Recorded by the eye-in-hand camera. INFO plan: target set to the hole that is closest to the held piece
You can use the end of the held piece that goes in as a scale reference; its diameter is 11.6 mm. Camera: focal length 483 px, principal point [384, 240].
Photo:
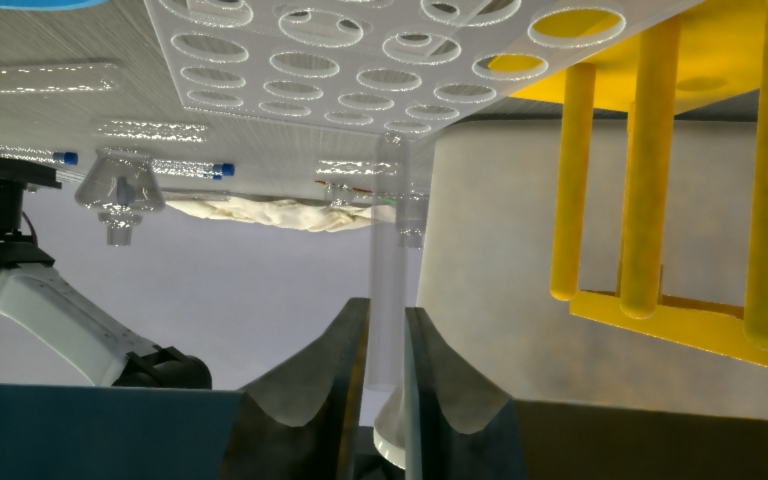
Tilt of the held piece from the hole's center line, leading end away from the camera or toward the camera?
Away
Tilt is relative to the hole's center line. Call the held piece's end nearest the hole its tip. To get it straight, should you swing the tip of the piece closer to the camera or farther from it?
closer
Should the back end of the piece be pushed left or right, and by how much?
Left, 2°
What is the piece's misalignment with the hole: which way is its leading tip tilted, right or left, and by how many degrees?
Left, 2 degrees
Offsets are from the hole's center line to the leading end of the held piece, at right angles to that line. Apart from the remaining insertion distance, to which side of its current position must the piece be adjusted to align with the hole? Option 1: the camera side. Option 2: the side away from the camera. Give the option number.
1
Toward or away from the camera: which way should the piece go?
Toward the camera
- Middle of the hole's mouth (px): [407, 127]
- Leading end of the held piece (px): [393, 131]
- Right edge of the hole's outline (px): [430, 128]
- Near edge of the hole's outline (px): [408, 121]
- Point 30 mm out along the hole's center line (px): [401, 224]
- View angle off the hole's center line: 77°
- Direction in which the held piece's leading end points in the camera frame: [0.04, -1.00, 0.09]
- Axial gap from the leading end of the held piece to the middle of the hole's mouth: 1.0 mm
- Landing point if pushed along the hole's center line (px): [393, 128]
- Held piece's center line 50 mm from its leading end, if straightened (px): [382, 291]
